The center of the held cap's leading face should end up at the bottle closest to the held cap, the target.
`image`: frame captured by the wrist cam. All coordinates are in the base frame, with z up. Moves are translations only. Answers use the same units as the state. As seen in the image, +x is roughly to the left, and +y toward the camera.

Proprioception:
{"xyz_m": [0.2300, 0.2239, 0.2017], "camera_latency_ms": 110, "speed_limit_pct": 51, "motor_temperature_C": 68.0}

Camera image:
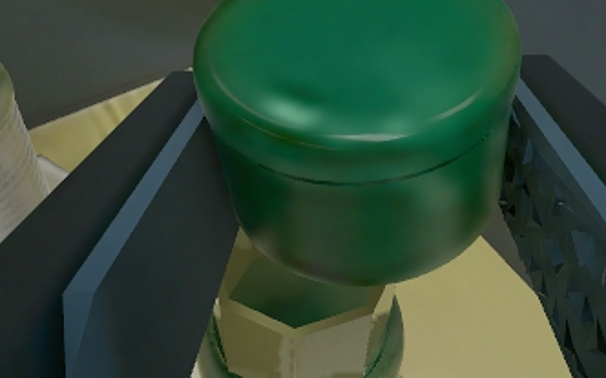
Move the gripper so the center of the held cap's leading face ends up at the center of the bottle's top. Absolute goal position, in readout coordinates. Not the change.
[0.2379, 0.2237, 0.1846]
